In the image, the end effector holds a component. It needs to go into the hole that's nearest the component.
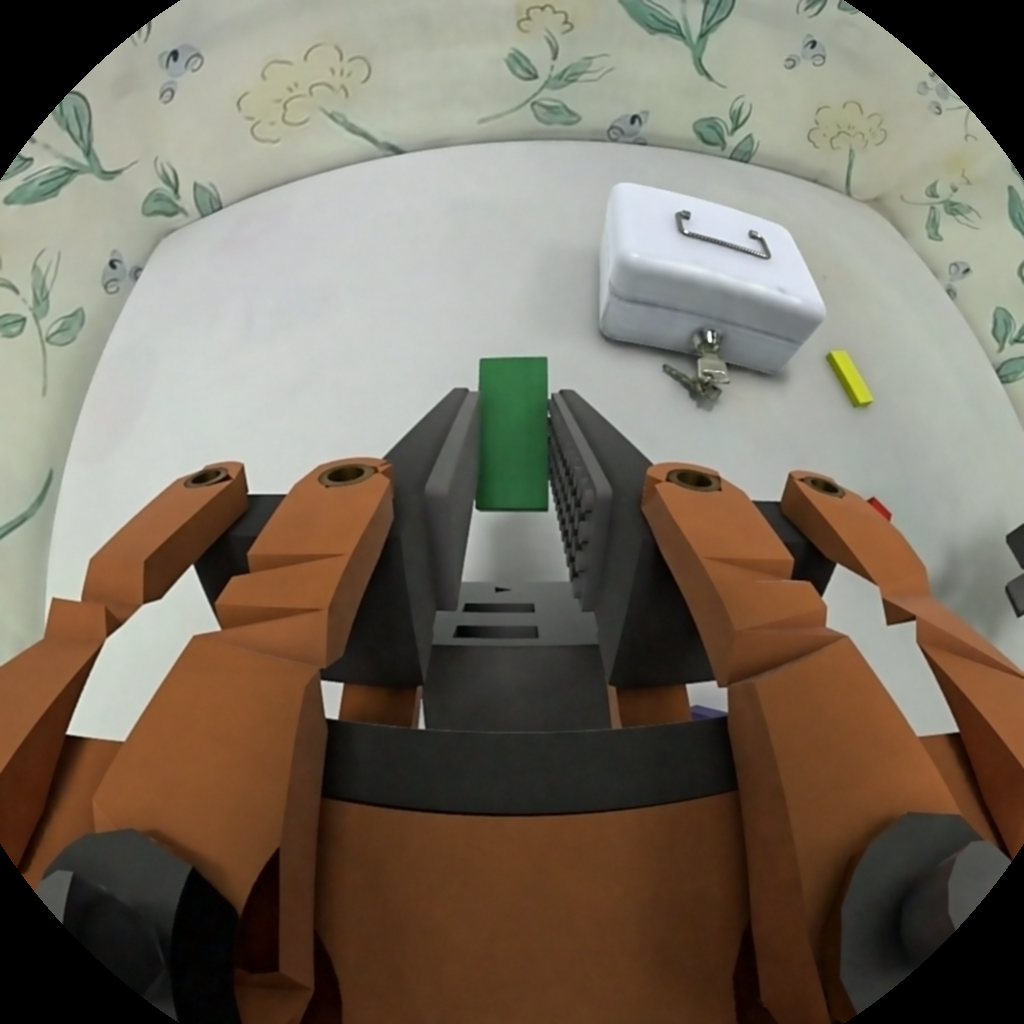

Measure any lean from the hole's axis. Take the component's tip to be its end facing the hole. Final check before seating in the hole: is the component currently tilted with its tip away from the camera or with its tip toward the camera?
It is tilted with its tip 11° toward the camera.

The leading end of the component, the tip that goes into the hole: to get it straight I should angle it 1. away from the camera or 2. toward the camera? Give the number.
1

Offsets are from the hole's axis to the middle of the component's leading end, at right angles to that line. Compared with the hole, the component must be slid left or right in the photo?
Left

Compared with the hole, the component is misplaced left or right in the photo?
Right

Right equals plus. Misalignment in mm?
3.8 mm
